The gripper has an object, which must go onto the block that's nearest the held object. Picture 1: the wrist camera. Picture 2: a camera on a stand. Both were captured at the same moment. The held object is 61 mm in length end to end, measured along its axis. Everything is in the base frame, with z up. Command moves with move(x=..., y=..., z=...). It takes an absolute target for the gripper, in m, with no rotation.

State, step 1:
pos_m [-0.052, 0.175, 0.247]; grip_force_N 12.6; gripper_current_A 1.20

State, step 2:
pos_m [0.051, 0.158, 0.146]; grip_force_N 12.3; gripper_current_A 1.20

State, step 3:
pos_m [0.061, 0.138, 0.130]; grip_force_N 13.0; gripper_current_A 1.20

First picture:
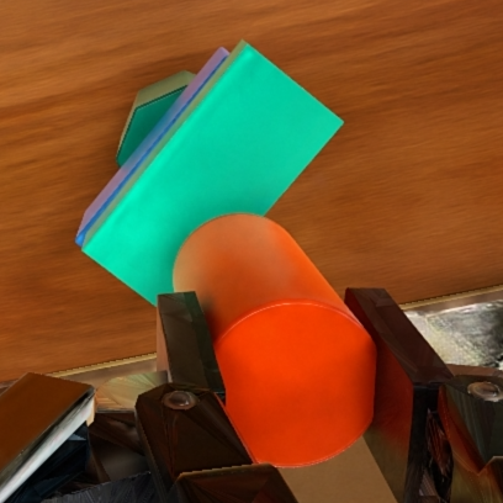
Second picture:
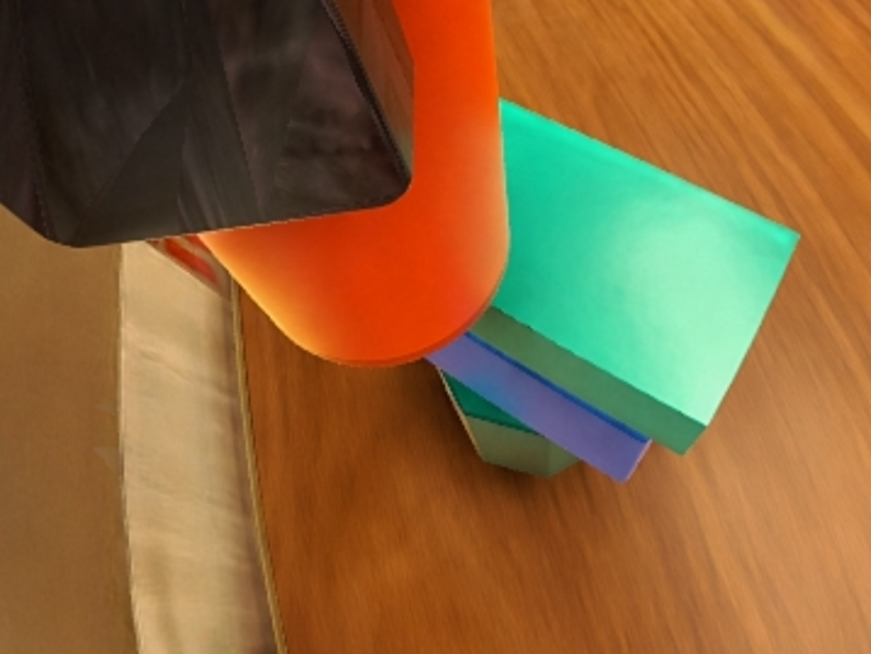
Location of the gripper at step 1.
[-0.052, 0.175, 0.247]
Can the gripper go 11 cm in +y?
move(x=0.061, y=0.248, z=0.130)
